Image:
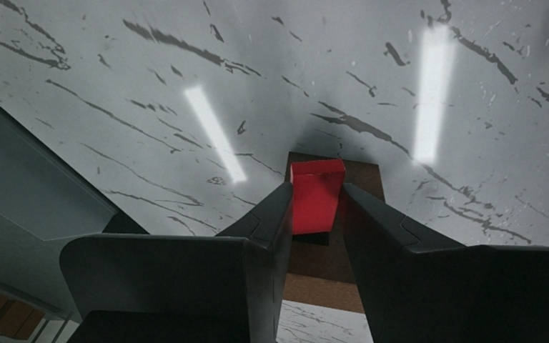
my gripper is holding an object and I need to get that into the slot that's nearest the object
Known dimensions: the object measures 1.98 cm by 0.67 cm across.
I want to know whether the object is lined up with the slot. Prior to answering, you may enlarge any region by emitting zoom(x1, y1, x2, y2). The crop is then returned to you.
zoom(250, 140, 380, 270)
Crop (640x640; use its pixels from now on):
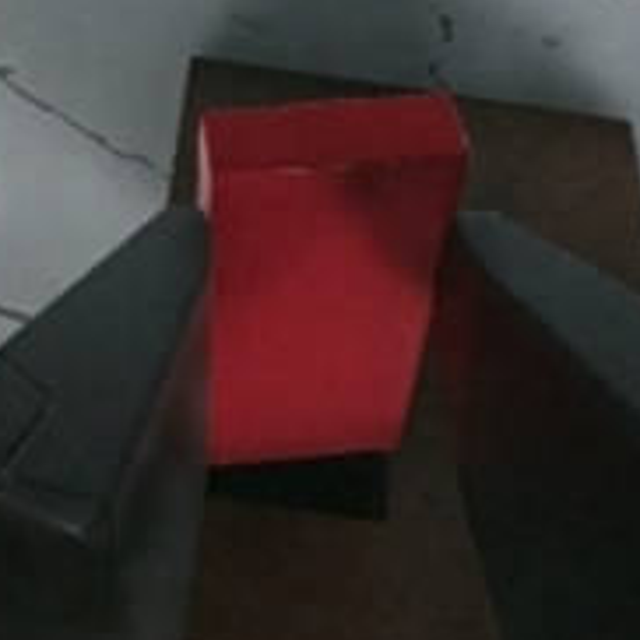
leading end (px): (293, 430)
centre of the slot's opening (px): (283, 470)
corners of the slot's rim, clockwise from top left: (184, 419), (387, 452), (387, 524), (175, 489)
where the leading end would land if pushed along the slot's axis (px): (283, 465)
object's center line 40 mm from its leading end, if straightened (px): (376, 145)
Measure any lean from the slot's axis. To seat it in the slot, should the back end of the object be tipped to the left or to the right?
right
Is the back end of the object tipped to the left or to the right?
left
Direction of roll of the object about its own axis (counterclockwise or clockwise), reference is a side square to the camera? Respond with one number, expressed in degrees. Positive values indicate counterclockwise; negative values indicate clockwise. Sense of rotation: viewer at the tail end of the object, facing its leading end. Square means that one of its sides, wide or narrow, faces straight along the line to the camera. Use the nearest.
17
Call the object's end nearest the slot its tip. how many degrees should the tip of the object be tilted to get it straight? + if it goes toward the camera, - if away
+4°
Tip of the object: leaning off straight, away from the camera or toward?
Away
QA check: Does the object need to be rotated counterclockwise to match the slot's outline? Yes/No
No
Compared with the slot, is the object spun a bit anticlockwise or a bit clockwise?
anticlockwise
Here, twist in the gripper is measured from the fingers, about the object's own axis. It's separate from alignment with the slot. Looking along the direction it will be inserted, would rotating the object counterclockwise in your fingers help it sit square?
No
